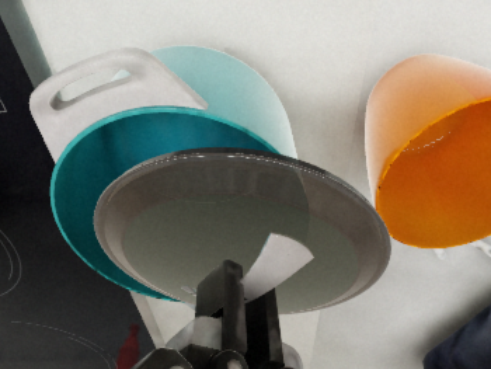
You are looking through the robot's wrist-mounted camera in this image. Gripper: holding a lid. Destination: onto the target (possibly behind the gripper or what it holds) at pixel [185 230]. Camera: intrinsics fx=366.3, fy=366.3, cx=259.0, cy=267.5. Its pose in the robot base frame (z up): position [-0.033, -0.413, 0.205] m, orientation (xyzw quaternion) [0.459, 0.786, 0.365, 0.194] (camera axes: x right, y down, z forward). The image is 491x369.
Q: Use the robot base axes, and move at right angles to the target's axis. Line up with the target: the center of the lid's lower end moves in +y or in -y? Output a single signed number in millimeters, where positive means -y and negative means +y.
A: 19.3
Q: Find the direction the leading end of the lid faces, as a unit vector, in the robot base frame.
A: [-0.24, -0.01, -0.97]
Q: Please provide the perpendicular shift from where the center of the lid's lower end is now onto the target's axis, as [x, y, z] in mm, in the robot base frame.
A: [19.4, -19.3, 0.0]
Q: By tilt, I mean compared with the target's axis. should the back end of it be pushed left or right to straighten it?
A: right
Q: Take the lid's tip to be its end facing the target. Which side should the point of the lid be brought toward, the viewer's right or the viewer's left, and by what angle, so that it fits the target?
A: The viewer's left, 5°
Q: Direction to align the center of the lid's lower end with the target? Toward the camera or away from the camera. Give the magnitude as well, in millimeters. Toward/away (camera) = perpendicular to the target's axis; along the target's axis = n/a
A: Away, 11.0 mm
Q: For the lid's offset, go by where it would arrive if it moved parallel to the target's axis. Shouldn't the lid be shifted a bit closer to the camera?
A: No
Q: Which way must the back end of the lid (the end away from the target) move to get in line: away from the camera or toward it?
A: Toward it
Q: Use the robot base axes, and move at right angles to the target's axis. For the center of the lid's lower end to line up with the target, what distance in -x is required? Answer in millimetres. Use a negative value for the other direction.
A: -19.4
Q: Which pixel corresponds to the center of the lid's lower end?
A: (243, 251)
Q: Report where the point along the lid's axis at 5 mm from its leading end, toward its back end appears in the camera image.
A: (241, 262)
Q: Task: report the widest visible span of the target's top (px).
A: 262 px
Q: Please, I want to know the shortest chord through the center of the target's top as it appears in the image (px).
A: 191 px
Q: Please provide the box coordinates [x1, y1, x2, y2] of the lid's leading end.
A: [101, 147, 384, 305]
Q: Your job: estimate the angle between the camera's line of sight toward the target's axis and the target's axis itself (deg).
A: 44°
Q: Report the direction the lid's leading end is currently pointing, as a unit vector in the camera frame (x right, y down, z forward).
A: [0.09, -0.87, 0.48]
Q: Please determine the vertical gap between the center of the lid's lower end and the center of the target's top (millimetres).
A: 20.7 mm
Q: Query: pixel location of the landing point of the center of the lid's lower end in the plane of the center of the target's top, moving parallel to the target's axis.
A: (243, 217)
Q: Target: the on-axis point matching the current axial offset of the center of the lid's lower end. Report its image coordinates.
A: (180, 264)
